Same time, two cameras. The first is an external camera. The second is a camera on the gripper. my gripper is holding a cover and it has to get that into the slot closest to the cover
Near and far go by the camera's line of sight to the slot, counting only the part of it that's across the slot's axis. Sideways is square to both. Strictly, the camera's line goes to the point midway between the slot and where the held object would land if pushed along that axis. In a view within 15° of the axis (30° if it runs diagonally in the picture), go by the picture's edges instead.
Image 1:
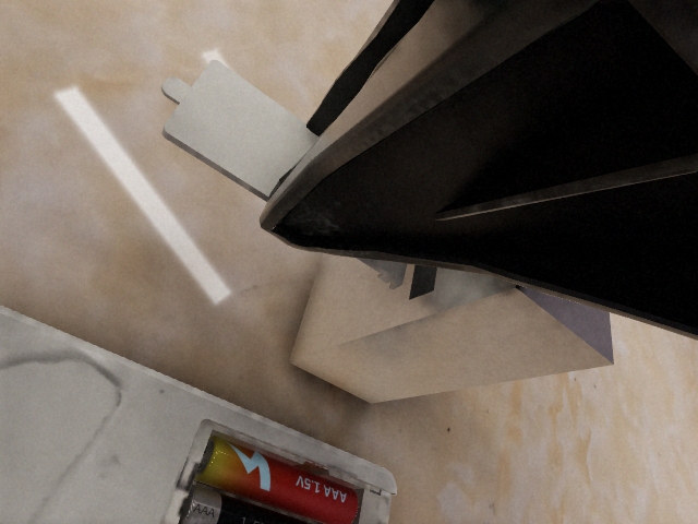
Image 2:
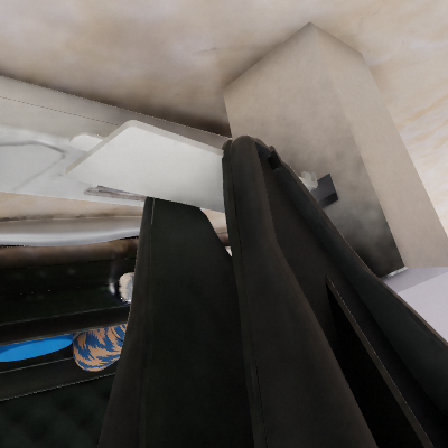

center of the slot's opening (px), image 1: [428, 249]
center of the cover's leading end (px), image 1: [409, 247]
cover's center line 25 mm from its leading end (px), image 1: [327, 193]
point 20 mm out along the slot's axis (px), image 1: [369, 205]
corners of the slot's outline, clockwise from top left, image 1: [424, 214], [446, 202], [433, 290], [408, 300]
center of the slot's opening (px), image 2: [299, 206]
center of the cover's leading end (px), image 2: [286, 197]
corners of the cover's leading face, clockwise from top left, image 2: [255, 205], [315, 173], [319, 188], [257, 220]
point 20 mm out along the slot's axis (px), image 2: [252, 200]
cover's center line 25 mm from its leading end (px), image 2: [223, 179]
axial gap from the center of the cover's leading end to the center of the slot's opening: 4 mm
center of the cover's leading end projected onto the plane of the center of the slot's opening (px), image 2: [294, 198]
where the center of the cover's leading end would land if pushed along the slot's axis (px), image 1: [420, 255]
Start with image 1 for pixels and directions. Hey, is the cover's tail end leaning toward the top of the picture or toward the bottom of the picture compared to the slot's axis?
down
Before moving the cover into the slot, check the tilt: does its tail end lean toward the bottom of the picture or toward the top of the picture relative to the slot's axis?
down
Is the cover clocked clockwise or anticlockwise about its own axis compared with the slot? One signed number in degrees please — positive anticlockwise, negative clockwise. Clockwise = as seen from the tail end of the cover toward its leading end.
-2
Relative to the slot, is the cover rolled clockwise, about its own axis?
yes
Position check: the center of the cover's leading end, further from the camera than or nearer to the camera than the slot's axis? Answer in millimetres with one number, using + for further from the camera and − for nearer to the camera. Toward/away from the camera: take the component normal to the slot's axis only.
1
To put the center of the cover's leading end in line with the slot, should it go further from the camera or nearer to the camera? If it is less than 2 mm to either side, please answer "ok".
ok
